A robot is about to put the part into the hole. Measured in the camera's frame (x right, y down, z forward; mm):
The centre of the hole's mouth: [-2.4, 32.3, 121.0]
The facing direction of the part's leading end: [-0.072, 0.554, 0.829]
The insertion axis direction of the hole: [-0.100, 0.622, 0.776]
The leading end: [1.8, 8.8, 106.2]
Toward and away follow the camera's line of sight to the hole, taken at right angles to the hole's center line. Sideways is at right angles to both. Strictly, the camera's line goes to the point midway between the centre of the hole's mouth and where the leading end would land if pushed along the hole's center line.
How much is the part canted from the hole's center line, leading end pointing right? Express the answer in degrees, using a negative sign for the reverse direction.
1
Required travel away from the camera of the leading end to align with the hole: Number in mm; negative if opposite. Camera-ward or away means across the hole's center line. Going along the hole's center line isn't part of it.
-9.2
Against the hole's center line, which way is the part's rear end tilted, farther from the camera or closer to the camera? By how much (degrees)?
5° closer
